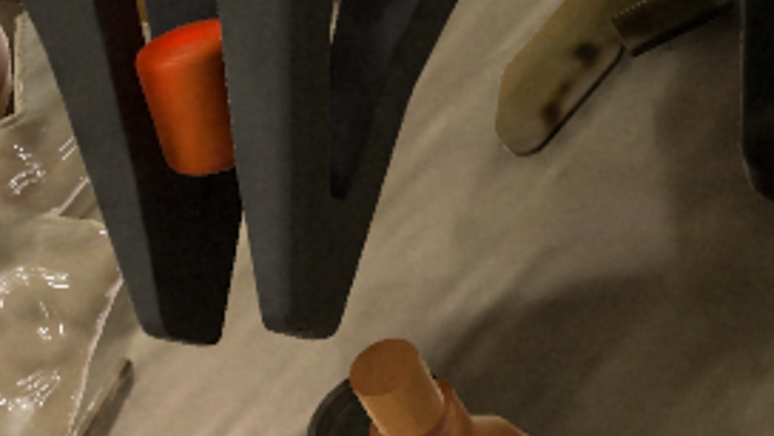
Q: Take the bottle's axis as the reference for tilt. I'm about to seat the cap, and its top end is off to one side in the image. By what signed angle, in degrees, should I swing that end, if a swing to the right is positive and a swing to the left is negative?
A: -13.0°

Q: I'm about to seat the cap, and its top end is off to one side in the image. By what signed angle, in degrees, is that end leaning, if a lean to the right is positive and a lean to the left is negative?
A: 13.0°

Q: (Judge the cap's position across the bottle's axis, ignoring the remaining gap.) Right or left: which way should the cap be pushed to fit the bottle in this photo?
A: It should be pushed to the right.

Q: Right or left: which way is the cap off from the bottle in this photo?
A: It's off to the left.

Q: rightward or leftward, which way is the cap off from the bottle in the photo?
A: leftward

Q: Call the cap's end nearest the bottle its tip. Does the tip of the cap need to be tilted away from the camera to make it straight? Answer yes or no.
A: yes

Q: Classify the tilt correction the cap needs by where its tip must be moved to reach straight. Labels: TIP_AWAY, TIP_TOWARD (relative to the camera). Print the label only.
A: TIP_AWAY

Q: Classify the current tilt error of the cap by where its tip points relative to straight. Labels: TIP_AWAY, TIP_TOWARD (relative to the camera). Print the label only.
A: TIP_TOWARD

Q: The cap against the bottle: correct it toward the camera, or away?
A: toward the camera
